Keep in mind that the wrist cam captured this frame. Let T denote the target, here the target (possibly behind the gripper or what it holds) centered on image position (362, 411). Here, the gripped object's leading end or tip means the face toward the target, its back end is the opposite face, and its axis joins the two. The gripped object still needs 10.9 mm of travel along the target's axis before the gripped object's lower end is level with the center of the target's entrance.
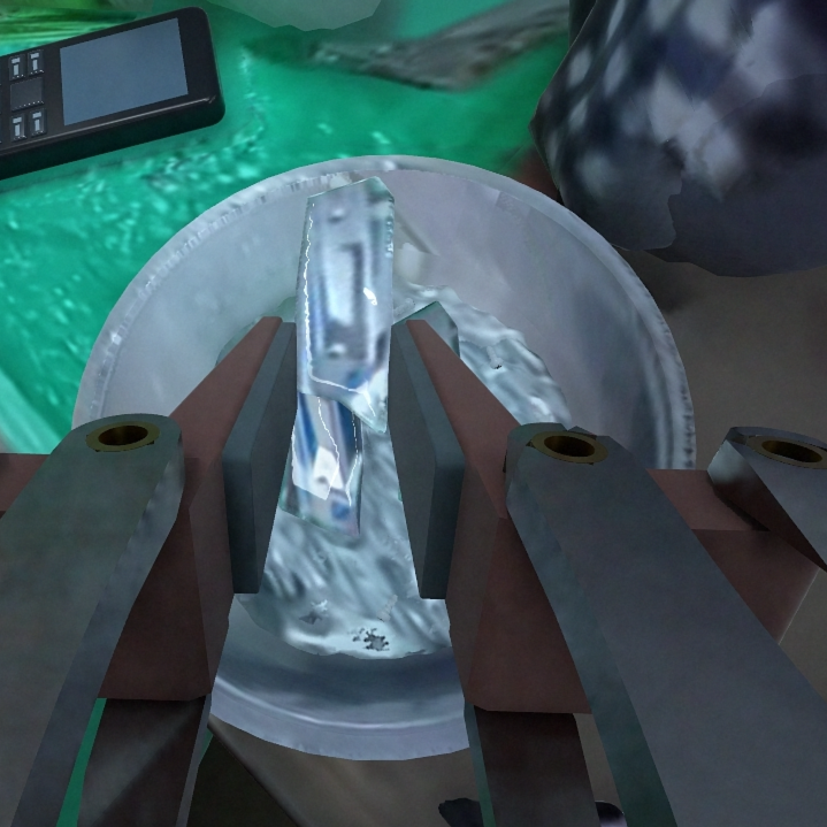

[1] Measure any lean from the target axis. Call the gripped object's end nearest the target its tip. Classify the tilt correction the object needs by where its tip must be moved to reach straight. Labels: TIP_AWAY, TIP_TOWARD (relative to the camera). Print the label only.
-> TIP_TOWARD
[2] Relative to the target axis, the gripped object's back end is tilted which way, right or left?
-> right
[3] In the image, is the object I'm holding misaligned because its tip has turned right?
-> No
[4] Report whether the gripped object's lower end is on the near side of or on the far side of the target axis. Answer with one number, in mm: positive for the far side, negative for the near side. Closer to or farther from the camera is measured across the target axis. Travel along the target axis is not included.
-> 25
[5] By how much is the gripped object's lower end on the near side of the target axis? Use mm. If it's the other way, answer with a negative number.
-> -25
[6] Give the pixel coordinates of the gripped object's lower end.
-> [344, 295]
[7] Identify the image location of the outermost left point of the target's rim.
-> [84, 455]
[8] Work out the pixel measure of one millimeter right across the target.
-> 4.3
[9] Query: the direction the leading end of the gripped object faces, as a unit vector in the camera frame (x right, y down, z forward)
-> [-0.01, 0.22, 0.98]
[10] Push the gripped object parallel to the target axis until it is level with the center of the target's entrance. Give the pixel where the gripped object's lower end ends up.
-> [348, 318]
